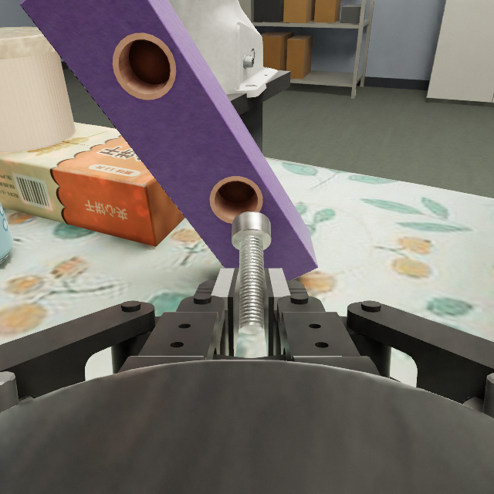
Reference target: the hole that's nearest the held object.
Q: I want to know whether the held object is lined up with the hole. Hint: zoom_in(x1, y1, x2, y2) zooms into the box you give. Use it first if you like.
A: zoom_in(160, 80, 420, 340)
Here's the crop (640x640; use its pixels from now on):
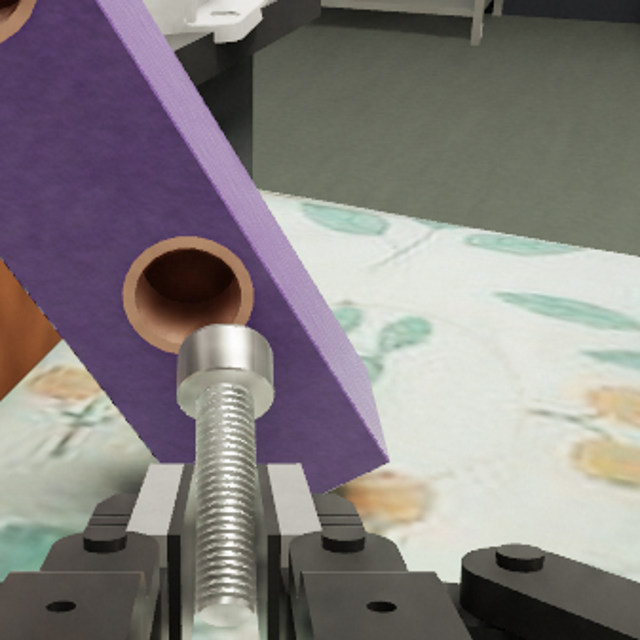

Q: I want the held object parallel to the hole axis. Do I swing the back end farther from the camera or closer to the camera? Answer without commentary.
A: closer

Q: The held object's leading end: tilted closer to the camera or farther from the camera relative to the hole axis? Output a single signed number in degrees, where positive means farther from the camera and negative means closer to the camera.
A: -21

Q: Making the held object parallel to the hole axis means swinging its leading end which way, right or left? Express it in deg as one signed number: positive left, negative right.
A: 0

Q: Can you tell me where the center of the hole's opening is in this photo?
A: [188, 297]

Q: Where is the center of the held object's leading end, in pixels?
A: [225, 352]

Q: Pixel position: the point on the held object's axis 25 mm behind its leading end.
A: [225, 471]

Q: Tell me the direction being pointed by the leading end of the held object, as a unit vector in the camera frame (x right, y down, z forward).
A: [0.00, -0.80, 0.60]

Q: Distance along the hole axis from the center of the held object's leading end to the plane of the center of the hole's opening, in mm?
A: 22.1 mm

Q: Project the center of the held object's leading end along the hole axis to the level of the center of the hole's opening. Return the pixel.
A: [223, 296]

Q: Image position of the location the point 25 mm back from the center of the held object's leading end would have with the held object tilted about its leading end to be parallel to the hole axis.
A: [227, 430]
